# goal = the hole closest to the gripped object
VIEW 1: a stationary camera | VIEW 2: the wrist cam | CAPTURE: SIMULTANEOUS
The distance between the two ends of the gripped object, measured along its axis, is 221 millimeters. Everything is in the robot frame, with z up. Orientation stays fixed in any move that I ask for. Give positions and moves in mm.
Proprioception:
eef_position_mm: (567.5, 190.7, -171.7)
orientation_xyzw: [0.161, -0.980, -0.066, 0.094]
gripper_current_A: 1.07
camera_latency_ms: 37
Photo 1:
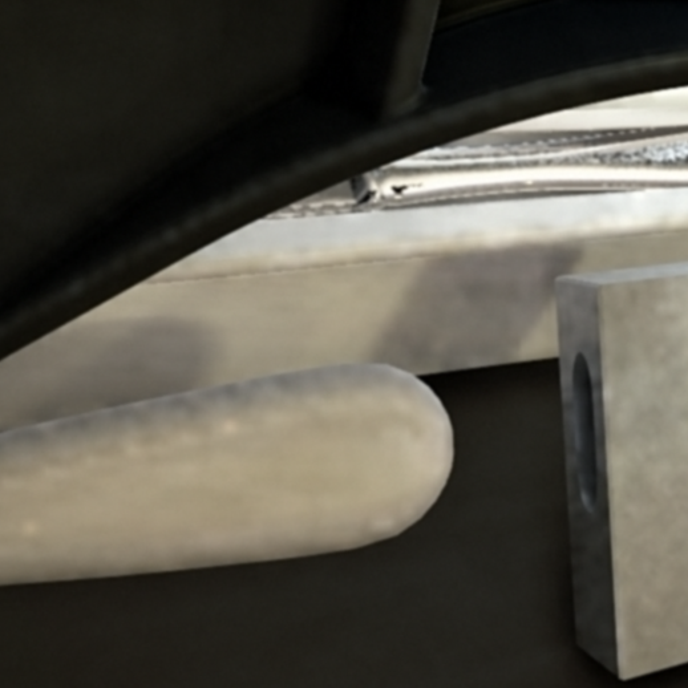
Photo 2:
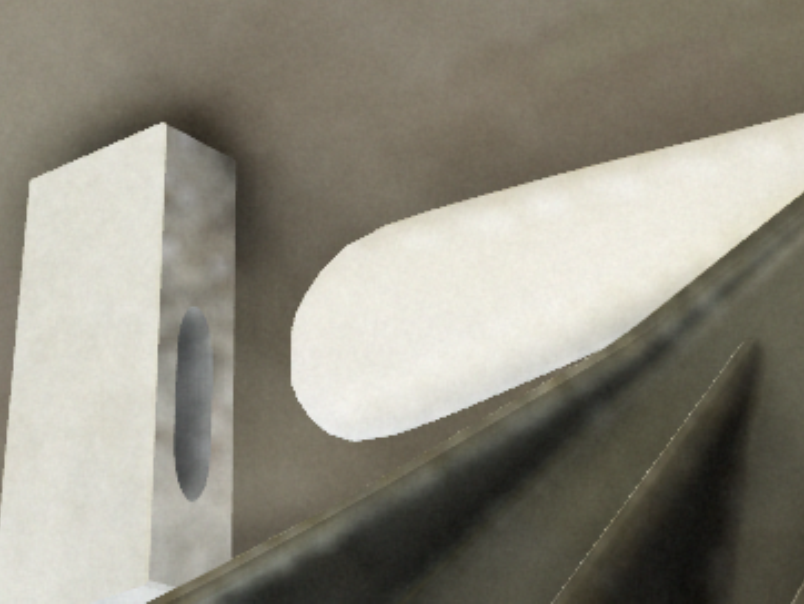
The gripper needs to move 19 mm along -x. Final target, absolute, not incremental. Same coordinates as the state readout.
(548.5, 190.7, -171.7)

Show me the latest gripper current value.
1.07 A
